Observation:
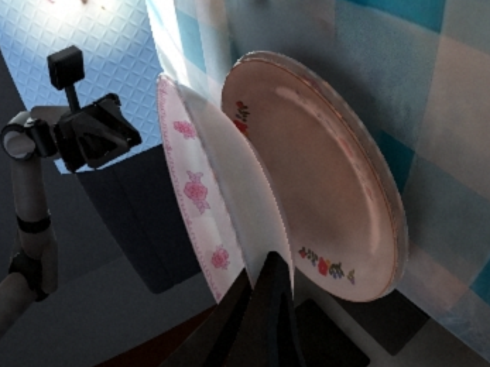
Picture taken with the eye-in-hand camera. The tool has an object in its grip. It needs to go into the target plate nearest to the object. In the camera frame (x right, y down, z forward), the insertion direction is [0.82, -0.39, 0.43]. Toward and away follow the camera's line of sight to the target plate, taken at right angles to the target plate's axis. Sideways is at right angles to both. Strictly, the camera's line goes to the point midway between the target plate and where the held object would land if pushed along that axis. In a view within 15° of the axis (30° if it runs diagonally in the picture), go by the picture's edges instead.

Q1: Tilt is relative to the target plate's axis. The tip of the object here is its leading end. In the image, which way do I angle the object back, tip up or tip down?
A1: Tip up
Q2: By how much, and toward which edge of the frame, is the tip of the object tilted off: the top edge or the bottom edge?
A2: 10° toward the bottom edge
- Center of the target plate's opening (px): [291, 188]
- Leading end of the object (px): [252, 209]
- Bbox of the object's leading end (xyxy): [221, 127, 295, 286]
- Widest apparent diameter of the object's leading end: 167 px
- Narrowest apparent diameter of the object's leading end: 49 px
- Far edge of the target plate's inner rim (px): [257, 207]
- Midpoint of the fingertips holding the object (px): [272, 256]
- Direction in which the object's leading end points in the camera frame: [0.89, -0.25, 0.38]
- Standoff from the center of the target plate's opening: 28.1 mm
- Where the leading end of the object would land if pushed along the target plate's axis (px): [289, 187]
